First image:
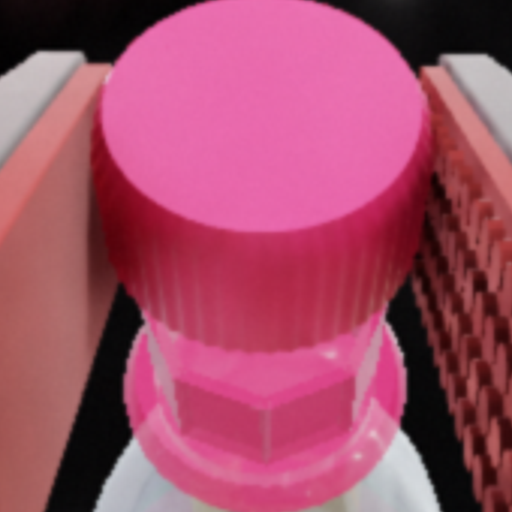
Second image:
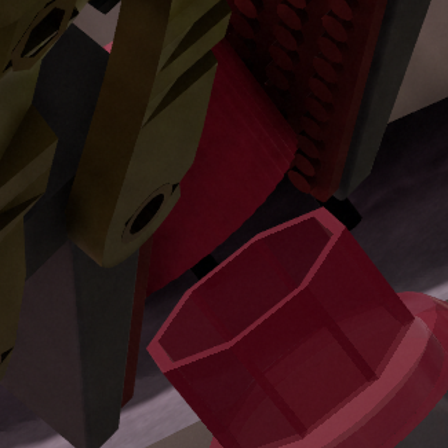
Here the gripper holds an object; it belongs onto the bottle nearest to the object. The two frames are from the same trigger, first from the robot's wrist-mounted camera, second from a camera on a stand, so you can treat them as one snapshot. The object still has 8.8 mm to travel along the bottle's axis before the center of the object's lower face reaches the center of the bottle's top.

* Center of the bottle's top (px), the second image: (244, 288)
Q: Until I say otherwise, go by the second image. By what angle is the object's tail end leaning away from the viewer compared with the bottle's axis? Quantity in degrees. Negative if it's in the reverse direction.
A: 0
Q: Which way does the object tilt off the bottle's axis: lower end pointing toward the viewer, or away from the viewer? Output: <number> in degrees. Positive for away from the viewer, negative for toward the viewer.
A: 0
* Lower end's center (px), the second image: (174, 224)
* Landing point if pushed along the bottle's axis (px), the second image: (226, 289)
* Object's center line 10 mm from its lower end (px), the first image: (262, 150)
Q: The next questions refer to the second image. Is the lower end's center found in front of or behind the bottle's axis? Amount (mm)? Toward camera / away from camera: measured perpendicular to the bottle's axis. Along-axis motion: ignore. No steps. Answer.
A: 3 mm behind
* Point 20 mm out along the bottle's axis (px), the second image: (124, 136)
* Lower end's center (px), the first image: (262, 218)
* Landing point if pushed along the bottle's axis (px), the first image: (263, 270)
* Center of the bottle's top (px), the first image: (264, 299)
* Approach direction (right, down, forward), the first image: [-0.02, 0.57, 0.82]
